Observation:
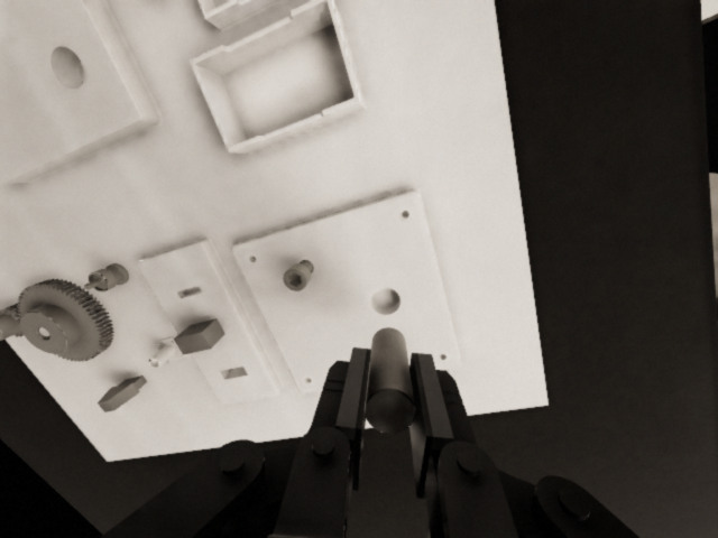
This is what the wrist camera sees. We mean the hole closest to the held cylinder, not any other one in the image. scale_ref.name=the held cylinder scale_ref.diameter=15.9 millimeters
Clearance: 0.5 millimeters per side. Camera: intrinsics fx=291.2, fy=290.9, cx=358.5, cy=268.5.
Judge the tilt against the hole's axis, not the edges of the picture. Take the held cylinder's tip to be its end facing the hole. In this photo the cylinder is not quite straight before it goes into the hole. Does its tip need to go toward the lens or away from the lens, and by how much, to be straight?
Toward the lens, 10°
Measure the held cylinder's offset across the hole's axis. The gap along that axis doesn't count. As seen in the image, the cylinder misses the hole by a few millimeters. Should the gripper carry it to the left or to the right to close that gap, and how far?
To the left, 3 mm
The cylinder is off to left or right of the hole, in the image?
Right
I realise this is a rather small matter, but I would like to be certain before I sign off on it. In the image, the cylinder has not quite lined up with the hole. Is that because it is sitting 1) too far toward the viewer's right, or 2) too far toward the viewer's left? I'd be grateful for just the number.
1
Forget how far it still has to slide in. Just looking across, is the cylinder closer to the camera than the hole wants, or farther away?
farther away
